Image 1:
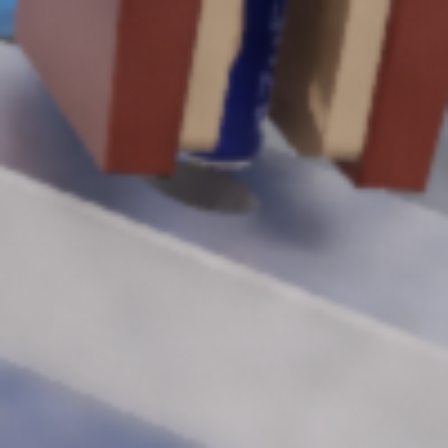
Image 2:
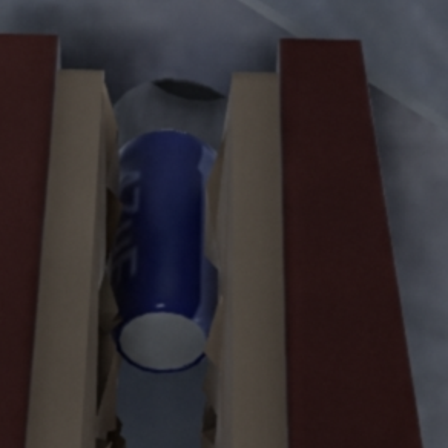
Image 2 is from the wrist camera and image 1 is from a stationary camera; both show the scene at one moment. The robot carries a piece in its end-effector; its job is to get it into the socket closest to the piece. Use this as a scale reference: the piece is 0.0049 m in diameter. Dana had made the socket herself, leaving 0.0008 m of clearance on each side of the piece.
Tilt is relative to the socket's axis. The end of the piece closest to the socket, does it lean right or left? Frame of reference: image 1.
It leans right.
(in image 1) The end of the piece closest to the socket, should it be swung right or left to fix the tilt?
It should be swung left.
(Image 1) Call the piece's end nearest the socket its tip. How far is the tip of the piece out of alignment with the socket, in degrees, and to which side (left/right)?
8 degrees, right
